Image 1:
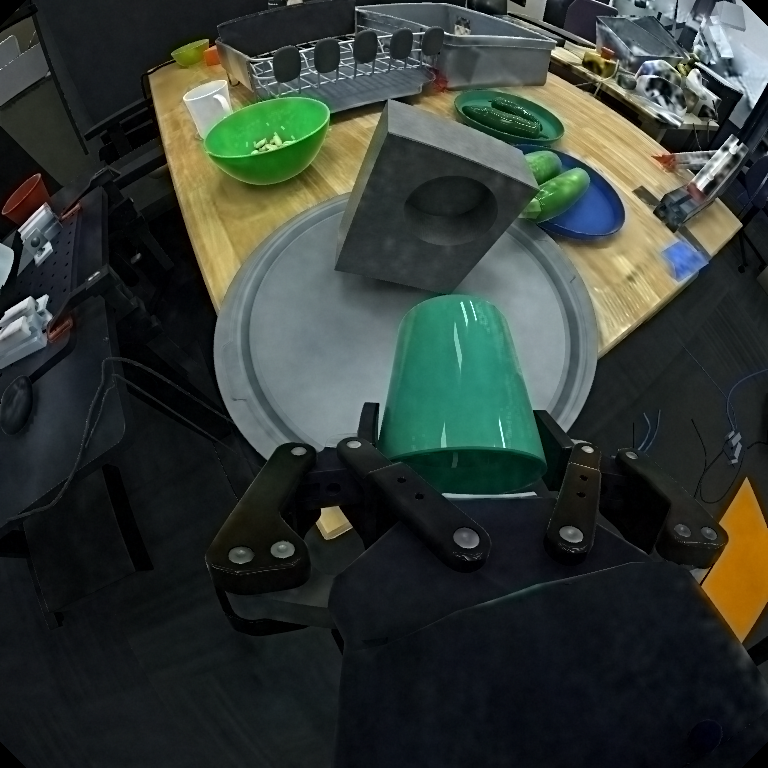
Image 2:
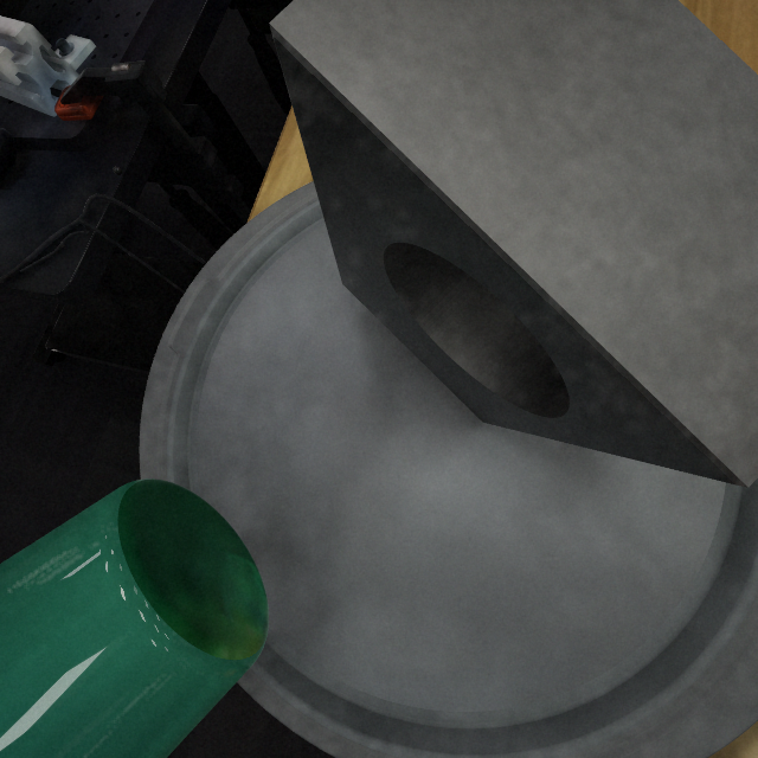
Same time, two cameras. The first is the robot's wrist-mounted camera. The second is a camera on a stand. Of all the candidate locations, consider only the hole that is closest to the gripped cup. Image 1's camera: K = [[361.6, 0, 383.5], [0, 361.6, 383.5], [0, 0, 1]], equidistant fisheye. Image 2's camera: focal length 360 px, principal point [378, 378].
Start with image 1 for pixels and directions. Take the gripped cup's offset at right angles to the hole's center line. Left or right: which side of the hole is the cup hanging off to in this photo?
left
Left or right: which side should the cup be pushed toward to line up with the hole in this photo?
right
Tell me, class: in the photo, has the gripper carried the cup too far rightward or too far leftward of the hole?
It has carried it too far leftward.
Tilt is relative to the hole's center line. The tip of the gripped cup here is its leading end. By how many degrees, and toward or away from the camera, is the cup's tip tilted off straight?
8 degrees, away from the camera.
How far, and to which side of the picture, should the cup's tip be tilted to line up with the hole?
2° to the left
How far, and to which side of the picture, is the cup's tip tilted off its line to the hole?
2° to the right
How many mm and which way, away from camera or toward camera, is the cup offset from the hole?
3.6 mm toward the camera.
